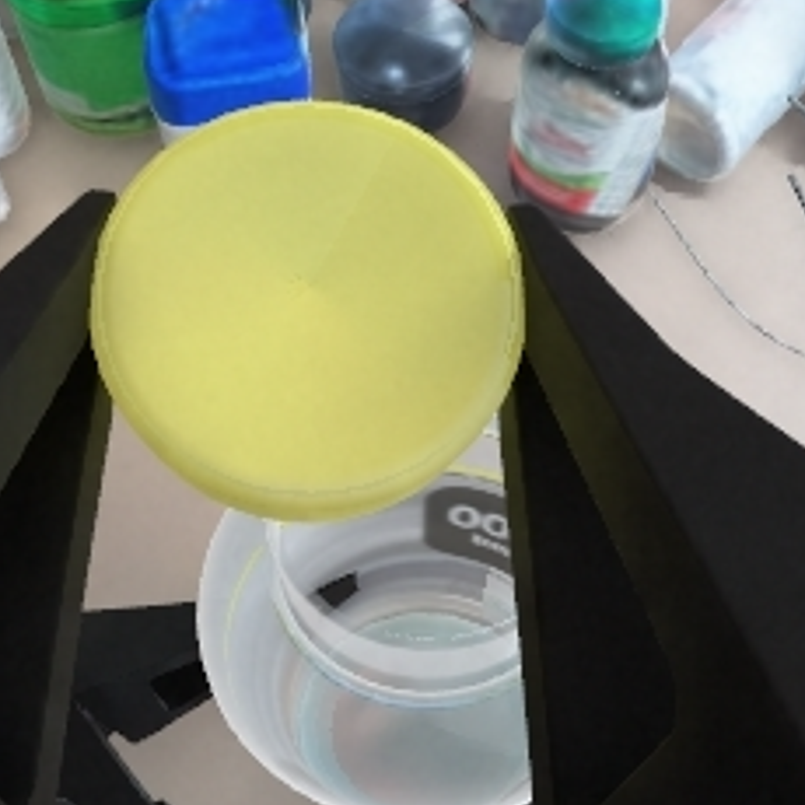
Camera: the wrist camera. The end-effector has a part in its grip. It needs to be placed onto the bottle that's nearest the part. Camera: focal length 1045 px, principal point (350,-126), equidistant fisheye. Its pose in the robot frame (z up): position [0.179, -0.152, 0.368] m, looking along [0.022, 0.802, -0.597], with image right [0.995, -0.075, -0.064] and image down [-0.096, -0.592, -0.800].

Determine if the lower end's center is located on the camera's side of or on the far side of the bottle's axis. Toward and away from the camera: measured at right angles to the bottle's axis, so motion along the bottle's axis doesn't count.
far side

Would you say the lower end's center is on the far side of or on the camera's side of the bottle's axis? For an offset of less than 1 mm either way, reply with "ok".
far side

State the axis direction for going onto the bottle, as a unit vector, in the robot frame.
[0.00, 0.00, -1.00]

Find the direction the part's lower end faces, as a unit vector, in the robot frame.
[-0.08, 0.24, -0.97]

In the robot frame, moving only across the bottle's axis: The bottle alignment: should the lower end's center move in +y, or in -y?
-y

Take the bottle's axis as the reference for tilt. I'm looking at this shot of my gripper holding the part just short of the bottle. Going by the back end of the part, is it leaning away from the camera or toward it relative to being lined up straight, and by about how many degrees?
Toward the camera, 14.3°

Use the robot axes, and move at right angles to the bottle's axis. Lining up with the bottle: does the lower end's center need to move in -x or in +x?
+x

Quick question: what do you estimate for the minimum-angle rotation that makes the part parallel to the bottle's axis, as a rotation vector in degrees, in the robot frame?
[-14, -5, 0]

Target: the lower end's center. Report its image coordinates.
(307,335)

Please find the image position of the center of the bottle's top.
(432,491)

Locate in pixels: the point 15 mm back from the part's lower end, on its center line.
(307,297)

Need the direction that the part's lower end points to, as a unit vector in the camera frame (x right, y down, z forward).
[-0.04, 0.64, 0.77]

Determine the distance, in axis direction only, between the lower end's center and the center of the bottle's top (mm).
11.1 mm

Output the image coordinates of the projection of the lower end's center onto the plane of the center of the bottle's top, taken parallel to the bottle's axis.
(316,378)

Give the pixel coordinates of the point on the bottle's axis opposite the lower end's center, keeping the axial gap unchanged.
(432,456)
